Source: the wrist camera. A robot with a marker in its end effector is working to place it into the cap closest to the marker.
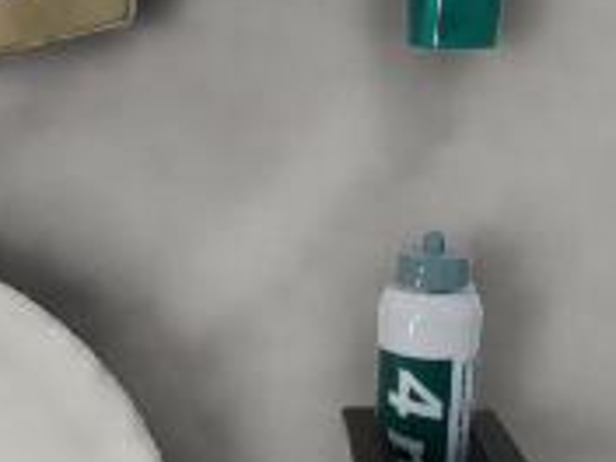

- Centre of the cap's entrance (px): (451, 47)
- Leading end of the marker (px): (434, 230)
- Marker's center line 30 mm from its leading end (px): (424, 397)
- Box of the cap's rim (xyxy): [411, 47, 492, 48]
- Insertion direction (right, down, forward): [0.00, -0.96, -0.29]
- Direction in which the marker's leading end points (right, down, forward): [0.01, -0.96, -0.27]
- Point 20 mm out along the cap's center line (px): (443, 168)
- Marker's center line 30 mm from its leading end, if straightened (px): (424, 395)
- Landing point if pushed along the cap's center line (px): (445, 47)
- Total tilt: 1 degree
